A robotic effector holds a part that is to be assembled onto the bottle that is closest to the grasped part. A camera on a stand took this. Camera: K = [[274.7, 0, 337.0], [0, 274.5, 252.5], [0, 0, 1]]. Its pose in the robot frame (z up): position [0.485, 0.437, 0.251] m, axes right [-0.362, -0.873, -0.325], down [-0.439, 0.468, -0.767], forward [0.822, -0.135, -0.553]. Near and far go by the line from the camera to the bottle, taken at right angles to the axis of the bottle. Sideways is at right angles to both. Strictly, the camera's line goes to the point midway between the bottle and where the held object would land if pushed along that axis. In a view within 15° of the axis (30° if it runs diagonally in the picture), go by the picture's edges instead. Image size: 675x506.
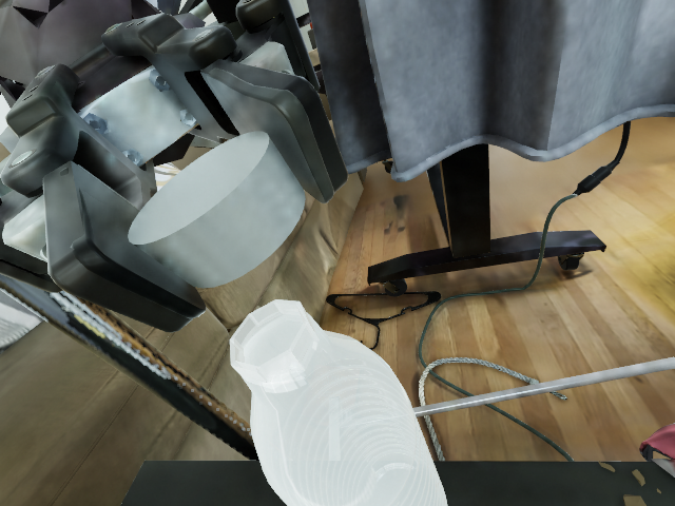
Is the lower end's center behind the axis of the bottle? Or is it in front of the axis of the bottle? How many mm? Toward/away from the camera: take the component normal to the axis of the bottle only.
In front, 7 mm

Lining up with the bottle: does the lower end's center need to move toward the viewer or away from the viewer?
Away

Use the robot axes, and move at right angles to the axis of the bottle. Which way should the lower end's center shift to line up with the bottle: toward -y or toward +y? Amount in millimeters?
+y, 10 mm

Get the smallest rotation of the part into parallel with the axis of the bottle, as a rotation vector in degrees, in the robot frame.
[10, 7, 0]

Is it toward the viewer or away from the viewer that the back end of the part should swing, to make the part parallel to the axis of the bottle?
Away

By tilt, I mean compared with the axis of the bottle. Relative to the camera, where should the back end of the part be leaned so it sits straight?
Away from the camera

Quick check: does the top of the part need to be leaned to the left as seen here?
No.

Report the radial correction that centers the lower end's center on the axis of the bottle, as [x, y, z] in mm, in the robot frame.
[5.3, 10.1, 0.0]
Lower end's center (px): (242, 227)
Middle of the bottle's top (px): (267, 331)
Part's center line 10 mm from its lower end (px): (207, 189)
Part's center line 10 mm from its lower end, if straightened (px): (215, 183)
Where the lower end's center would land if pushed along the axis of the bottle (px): (304, 325)
